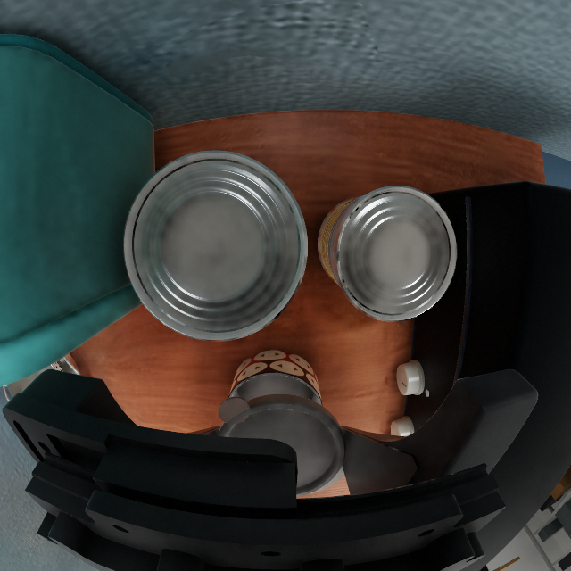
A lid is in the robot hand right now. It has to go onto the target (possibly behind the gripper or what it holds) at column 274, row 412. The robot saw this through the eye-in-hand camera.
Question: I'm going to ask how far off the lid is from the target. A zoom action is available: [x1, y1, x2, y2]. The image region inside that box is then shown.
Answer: [190, 290, 410, 510]
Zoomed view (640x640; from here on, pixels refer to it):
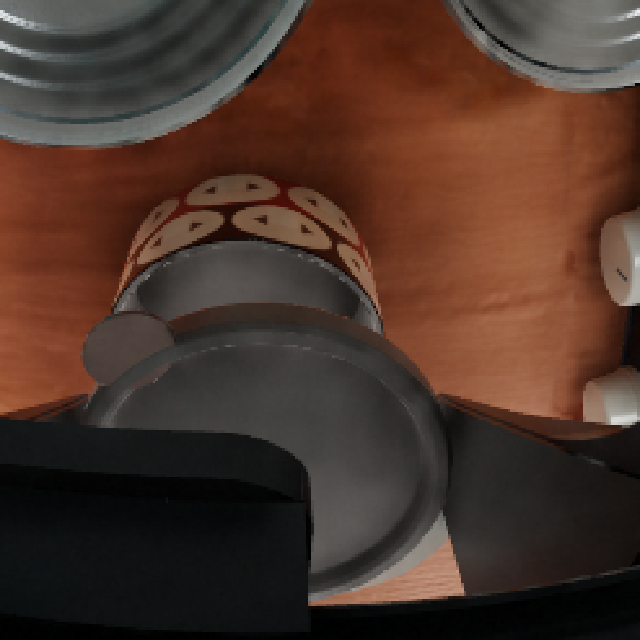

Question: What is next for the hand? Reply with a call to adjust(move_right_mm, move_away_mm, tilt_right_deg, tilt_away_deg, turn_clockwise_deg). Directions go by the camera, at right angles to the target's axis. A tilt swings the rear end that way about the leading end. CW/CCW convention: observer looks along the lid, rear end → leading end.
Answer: adjust(-4.2, 5.0, 0, 9, 0)
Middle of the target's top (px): [245, 355]
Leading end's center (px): [263, 455]
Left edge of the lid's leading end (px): [83, 443]
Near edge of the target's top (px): [248, 237]
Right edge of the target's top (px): [386, 357]
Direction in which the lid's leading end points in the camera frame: [0.00, -0.06, 1.00]
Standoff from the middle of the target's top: 37 mm
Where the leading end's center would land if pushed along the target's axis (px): [264, 339]
